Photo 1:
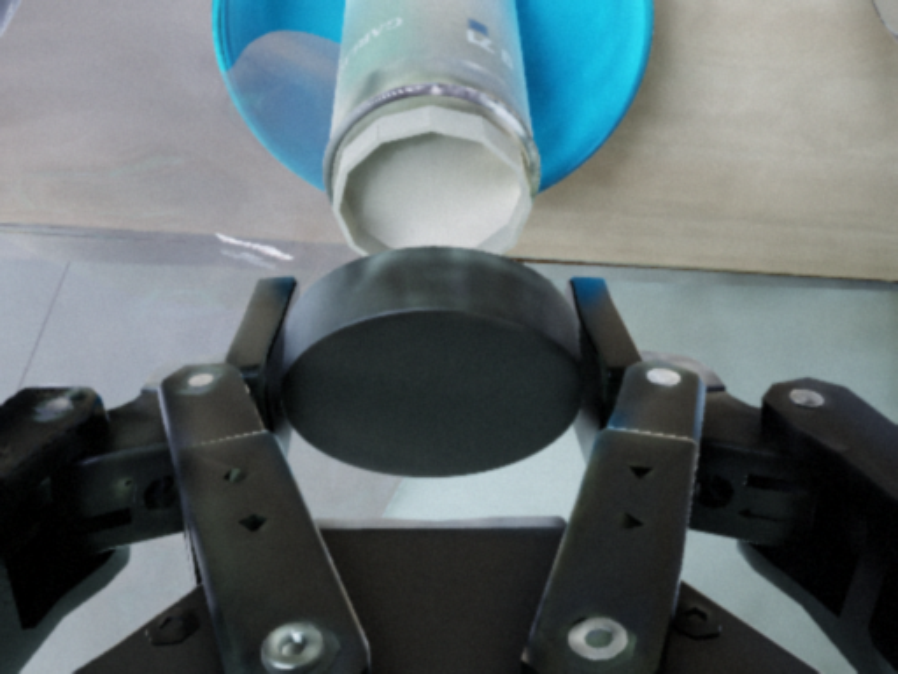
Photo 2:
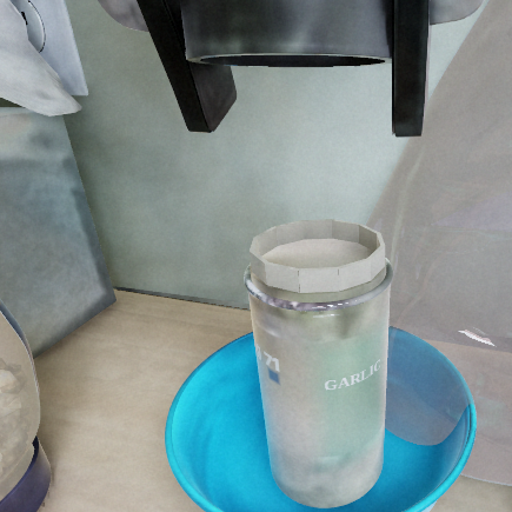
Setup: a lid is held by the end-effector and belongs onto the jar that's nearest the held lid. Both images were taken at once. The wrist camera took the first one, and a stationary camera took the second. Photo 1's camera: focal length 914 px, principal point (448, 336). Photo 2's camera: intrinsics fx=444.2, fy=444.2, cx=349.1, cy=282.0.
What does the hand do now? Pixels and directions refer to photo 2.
Tilt the lid's tail end 4° nearer to the camera, pivoting on its leading end. Shift the lid 0.38 cm to the right and 1.37 cm further from the camera. Then slide it straight on.
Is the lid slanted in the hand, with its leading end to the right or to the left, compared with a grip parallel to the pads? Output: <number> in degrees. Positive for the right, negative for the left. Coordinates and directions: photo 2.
1
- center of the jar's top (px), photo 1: (432, 209)
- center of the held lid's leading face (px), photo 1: (432, 345)
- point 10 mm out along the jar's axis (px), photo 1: (432, 239)
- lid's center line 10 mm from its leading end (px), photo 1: (433, 393)
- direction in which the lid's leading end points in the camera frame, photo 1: [-0.03, -0.79, 0.61]
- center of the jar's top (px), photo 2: (317, 241)
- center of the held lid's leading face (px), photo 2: (294, 62)
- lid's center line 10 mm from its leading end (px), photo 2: (292, 14)
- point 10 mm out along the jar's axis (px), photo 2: (316, 212)
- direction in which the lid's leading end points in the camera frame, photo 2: [0.00, 0.92, 0.39]
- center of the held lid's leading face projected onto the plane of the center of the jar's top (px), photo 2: (306, 259)
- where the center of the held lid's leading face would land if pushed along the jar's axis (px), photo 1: (430, 157)
